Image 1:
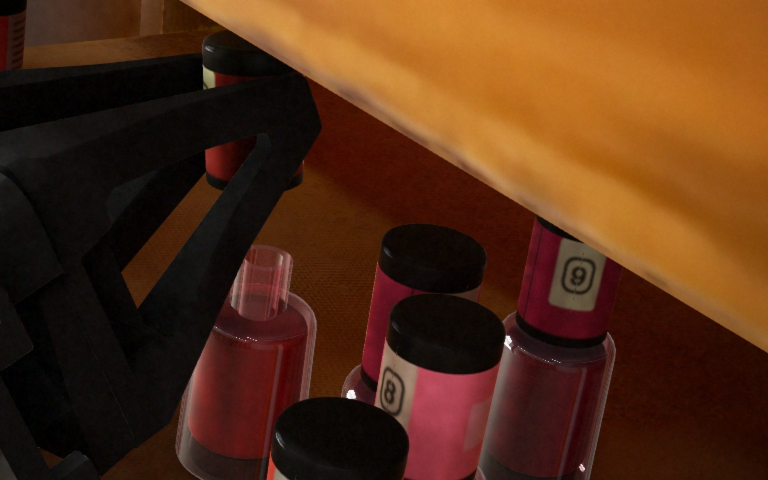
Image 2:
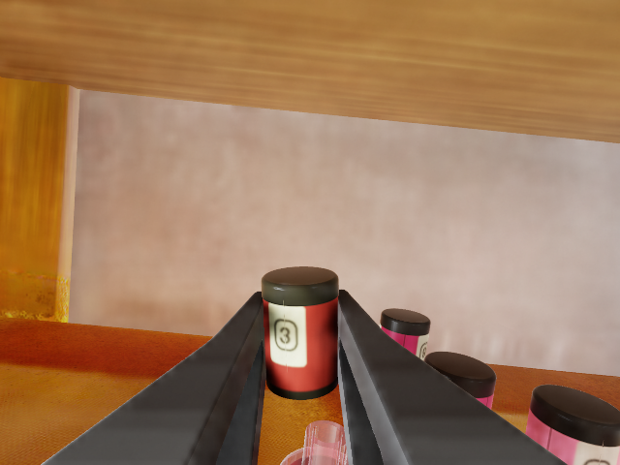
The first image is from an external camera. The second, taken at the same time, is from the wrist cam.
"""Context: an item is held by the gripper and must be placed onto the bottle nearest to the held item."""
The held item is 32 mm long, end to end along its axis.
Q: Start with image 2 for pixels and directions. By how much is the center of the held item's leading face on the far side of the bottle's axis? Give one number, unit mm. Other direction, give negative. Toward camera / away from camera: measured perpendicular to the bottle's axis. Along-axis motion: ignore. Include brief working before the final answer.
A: Image 2: bottom at (302, 378), bottle at (327, 433)
Image 1: bottom at (254, 178), bottle at (264, 257)
Let g be the gap along the axis, d the offset away from image 2's camera, and s the offset to the right in image 2
s ≈ -9.2 mm
In image 2 it looks 13.1 mm out along the axis: 0.84 g + 0.54 d + 0.02 s = 13.1
In image 1 it looks -4.4 mm across the axis (right is positive): 0.84 d + 0.54 s = -4.4
Solving: g = 15.4 mm, d = 0.7 mm
So: +0.7
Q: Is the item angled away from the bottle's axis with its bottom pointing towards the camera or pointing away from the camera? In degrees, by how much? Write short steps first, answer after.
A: If it were straight, the item would be seen about 64° from end-on
It's seen about 60° from end-on
Its top leans 64 - 60 = 4° towards the camera, so its bottom points away from the camera
So: 4° away
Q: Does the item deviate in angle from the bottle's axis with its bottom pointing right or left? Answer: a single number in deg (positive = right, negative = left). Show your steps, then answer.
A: Bottom at (302, 378)
30 mm back along its center line: (300, 281)
If it were straight, that would be at (313, 280)
The difference has a component of 13.2 px left
At about 3.47 px/mm, that's 13.2 / 3.47 = 3.8 mm
Its top leans asin(3.8 / 30) = 7° that way, so its bottom points right
So: +7
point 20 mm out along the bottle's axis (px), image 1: (275, 175)
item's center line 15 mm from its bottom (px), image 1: (254, 113)
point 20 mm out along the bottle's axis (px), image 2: (335, 368)
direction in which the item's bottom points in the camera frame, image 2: [0.02, 0.99, 0.16]
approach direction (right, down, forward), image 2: [-0.11, 0.99, 0.09]
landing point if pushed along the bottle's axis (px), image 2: (297, 427)
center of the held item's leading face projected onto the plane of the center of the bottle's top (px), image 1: (247, 239)
